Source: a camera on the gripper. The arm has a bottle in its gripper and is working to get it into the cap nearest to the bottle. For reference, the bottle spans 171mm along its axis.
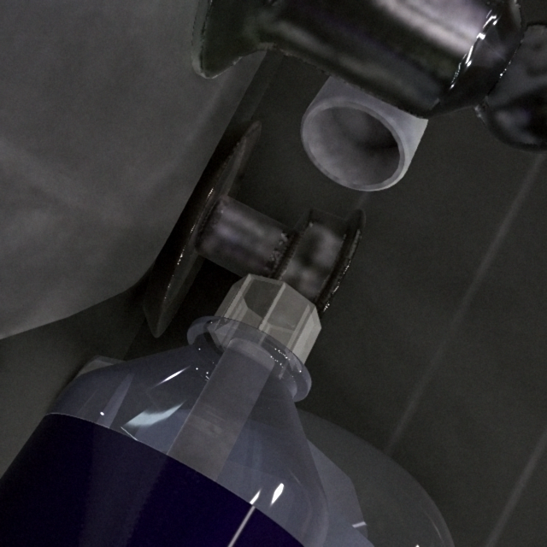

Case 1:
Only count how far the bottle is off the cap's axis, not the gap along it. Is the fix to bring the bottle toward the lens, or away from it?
Toward the lens, 11 mm.
